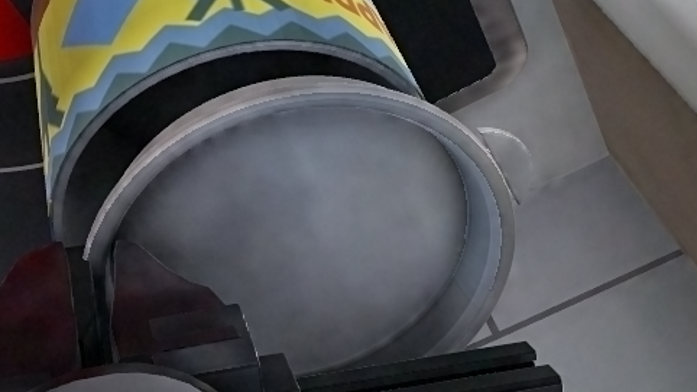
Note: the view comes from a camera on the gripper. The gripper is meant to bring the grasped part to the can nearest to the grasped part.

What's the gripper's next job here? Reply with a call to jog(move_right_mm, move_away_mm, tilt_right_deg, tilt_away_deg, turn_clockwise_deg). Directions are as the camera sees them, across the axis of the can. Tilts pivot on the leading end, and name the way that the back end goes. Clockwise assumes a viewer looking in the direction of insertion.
jog(-4.0, -2.5, 0, 7, 0)
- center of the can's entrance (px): (251, 203)
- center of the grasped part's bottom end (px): (289, 238)
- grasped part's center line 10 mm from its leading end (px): (303, 281)
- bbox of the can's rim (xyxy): [64, 52, 429, 327]
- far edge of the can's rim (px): (288, 316)
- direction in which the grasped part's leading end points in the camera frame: [-0.14, -0.52, 0.84]
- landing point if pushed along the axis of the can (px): (278, 205)
